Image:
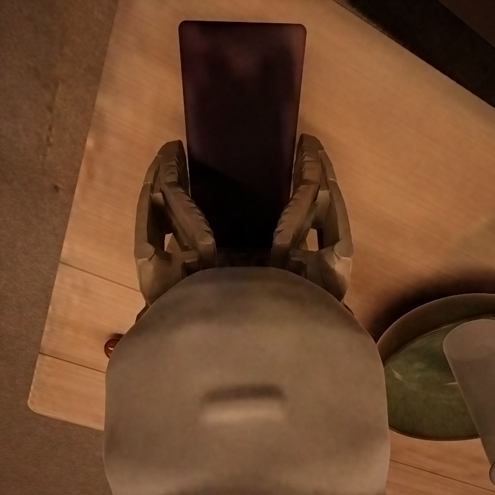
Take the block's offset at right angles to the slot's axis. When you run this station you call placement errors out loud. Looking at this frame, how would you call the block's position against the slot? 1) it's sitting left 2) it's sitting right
1
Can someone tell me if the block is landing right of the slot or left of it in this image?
It's landing left of it.
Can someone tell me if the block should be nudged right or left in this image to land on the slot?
It should be nudged right.
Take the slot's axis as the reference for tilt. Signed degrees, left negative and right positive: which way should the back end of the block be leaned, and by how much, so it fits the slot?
-3°
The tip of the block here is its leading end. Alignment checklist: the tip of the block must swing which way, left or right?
right
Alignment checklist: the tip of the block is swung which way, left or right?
left
